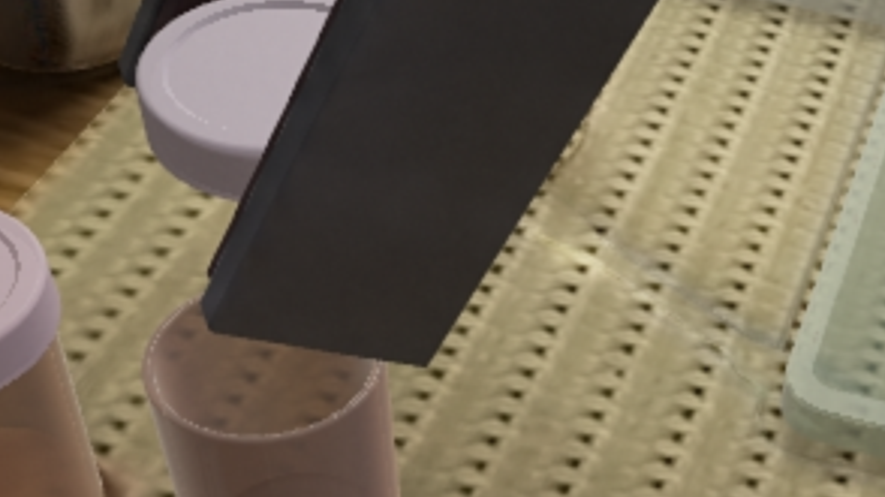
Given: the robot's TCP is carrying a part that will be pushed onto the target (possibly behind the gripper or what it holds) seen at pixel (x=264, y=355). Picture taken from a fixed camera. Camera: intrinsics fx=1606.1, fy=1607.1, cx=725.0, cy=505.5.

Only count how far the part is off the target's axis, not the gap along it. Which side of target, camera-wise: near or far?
Far.
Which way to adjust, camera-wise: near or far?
Near.
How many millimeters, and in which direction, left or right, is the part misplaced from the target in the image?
5 mm, right
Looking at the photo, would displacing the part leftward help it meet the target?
Yes
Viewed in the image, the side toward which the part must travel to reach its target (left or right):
Left
